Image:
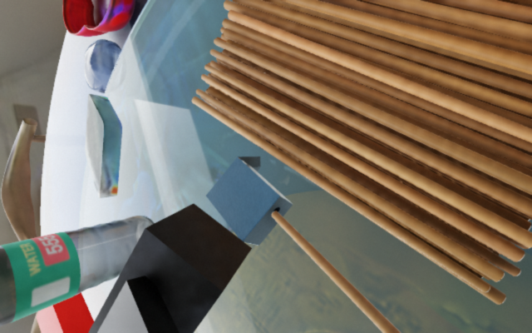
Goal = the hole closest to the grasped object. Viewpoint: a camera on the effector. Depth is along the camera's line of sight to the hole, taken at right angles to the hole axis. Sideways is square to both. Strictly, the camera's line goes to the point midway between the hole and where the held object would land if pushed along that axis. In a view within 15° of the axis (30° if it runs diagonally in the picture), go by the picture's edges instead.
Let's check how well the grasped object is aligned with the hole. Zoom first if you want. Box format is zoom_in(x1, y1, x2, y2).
zoom_in(230, 180, 330, 280)
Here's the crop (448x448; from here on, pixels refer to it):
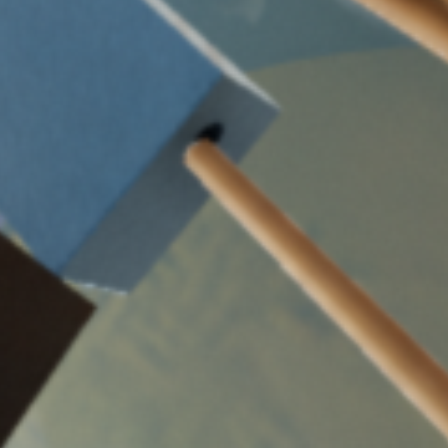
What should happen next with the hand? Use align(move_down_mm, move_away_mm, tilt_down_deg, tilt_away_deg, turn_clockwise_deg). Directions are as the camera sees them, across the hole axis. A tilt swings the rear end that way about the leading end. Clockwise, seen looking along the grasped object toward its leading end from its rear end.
align(-2.6, 4.3, 0, -6, 0)
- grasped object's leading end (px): (194, 149)
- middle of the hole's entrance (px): (207, 138)
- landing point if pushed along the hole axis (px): (186, 141)
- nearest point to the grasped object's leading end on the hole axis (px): (215, 146)
